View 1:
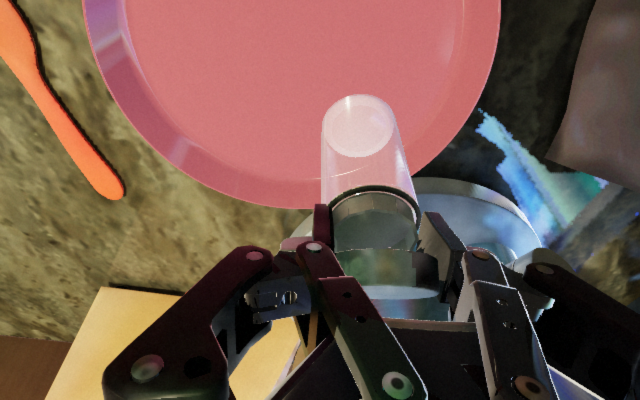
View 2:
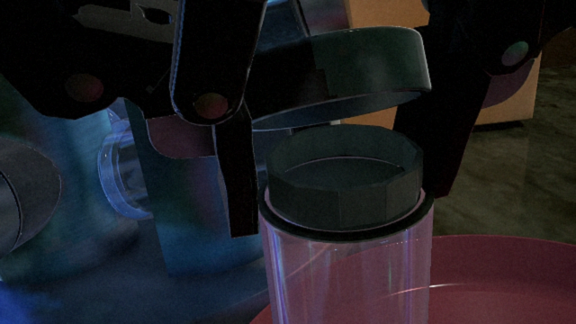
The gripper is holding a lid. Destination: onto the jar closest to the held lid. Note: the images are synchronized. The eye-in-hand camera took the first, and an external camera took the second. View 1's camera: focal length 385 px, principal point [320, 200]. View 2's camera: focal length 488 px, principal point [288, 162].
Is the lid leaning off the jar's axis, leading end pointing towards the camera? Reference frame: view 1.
Yes
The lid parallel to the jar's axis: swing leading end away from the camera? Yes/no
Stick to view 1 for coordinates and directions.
Yes
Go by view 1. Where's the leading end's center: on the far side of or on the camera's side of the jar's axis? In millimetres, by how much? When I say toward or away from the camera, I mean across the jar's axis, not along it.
Camera's side, 0.2 mm
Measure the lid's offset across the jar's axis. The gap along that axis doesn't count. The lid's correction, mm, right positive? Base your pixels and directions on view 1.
-1.9 mm
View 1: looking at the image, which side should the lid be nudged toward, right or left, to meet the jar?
left
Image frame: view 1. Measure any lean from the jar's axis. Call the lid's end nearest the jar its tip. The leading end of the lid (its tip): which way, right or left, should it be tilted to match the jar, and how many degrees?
Left, 7°
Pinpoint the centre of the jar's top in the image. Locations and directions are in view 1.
[372, 241]
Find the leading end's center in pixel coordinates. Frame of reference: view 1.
[380, 260]
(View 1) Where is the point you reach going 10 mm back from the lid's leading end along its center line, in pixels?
[380, 286]
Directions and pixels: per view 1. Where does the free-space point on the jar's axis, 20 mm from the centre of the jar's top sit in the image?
[377, 281]
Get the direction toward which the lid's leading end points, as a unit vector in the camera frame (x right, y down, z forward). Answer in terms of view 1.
[0.04, -0.94, 0.34]
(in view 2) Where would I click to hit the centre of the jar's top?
[342, 152]
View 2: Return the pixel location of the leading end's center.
[333, 112]
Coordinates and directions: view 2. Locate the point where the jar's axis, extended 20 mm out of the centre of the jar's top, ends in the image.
[338, 70]
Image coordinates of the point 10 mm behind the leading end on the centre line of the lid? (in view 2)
[325, 69]
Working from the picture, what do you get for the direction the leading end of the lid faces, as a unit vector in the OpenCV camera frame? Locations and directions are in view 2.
[0.18, 0.98, -0.02]
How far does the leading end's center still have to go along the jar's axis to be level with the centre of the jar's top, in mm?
10.7 mm
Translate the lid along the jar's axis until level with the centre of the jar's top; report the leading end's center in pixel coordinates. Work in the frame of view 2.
[335, 155]
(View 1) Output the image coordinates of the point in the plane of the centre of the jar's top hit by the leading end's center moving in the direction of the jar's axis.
[377, 240]
